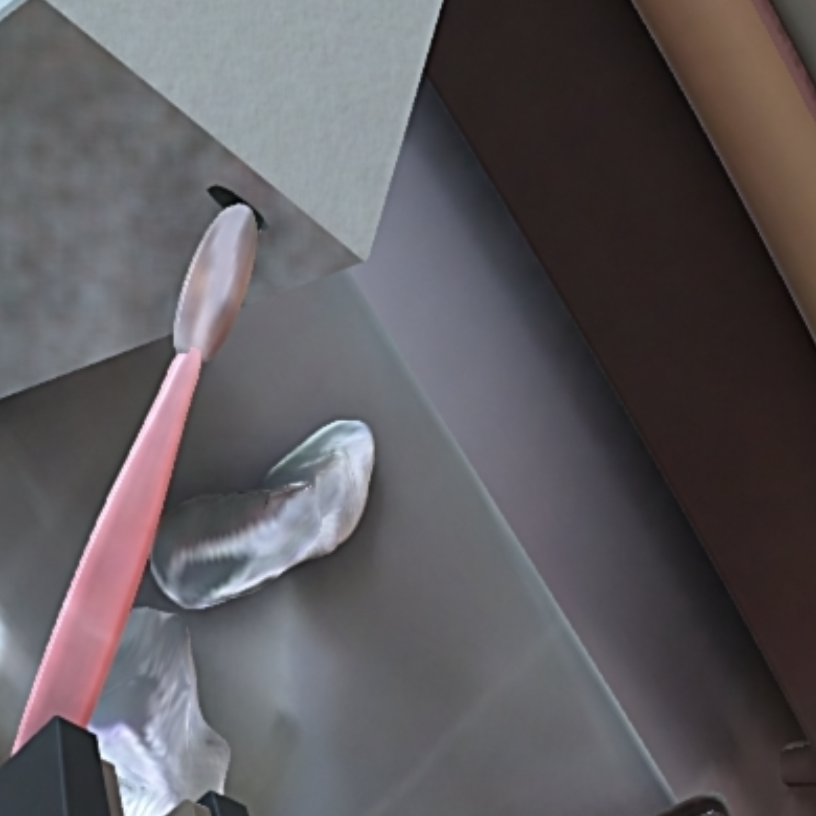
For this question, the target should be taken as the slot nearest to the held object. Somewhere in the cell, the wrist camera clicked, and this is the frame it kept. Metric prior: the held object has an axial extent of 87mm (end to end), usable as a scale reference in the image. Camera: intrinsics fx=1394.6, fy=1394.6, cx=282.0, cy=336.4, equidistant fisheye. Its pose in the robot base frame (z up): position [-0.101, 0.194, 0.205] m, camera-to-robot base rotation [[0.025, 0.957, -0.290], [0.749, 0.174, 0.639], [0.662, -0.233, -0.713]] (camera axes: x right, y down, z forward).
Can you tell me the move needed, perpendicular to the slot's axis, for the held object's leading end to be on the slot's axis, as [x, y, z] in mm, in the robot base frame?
[0.2, 0.6, -2.0]
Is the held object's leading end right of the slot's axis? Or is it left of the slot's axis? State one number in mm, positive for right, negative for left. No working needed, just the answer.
+0.5
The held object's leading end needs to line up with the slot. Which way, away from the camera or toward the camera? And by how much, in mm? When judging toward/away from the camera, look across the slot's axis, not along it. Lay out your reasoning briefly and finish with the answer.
Leading end at [243, 208], slot at [238, 208]
Gap along the axis ≈ 1.3 mm
Pushed straight in, it lands at [247, 198]
Its miss has a component of 12.1 px toward the camera
Scale that way ≈ 5.82 px/mm
Offset = 12.1 / 5.82 = 2.1 mm
Answer: away, 2.1 mm
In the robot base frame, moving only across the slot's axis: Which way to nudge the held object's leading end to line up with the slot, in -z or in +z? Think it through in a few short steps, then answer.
Move right ≈ -0.5 mm, along [0.33, 0.80, 0.50]
Move away from the camera ≈ 2.1 mm, along [0.19, 0.46, -0.87]
z: -0.5 × 0.5 + 2.1 × -0.87 = -2.1 mm
Answer: -z
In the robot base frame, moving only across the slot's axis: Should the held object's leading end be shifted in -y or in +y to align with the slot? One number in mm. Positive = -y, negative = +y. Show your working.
Move right ≈ -0.5 mm, along [0.33, 0.80, 0.50]
Move away from the camera ≈ 2.1 mm, along [0.19, 0.46, -0.87]
y: -0.5 × 0.8 + 2.1 × 0.46 = 0.6 mm
Answer: -0.6
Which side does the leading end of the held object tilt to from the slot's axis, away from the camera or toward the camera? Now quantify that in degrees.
toward, 11°
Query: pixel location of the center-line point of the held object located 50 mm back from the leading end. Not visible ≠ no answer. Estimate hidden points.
[67, 696]
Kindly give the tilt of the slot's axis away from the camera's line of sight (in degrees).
55°
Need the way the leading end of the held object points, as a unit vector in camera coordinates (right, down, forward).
[0.30, -0.89, 0.35]
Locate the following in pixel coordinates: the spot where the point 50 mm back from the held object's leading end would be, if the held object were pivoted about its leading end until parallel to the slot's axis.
[75, 681]
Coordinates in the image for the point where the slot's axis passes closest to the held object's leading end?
[235, 218]
